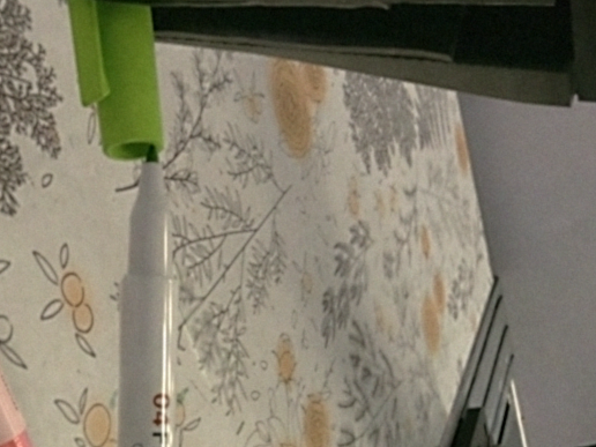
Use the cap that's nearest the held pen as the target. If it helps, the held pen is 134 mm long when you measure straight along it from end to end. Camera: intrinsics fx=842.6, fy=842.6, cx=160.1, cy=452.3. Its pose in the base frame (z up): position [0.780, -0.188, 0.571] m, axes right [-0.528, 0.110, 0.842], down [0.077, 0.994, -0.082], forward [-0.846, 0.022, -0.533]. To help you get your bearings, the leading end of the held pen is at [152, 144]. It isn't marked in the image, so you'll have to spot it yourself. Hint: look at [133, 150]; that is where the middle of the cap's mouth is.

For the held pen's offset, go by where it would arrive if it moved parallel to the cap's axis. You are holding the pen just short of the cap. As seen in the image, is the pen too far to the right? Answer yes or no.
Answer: Yes
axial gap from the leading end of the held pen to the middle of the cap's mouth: 0.5 mm
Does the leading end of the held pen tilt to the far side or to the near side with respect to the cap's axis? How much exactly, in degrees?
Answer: 0 degrees
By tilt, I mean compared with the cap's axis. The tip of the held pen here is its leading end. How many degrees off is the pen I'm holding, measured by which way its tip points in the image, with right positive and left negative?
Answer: 8°
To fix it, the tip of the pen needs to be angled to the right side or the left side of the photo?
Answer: It needs to be angled to the left side.
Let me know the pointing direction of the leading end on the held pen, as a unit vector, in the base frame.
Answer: [-0.08, -0.99, 0.11]
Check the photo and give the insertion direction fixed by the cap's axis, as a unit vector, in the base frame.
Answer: [0.00, -1.00, 0.00]
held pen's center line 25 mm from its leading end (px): [149, 288]
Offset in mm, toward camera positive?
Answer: 3.1 mm
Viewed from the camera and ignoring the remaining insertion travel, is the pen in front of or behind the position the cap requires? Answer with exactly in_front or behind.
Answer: in_front
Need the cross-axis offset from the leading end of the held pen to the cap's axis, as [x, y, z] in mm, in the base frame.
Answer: [-0.9, 0.0, -4.5]
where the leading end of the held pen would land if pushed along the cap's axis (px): [152, 141]
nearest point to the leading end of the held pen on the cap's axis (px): [133, 153]
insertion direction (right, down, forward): [-0.11, -0.99, -0.02]
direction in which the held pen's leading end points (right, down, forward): [0.02, -1.00, -0.02]
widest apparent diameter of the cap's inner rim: 47 px
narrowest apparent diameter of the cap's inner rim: 16 px
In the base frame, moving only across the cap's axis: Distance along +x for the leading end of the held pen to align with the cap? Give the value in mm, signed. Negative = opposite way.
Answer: -0.9
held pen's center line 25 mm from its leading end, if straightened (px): [168, 288]
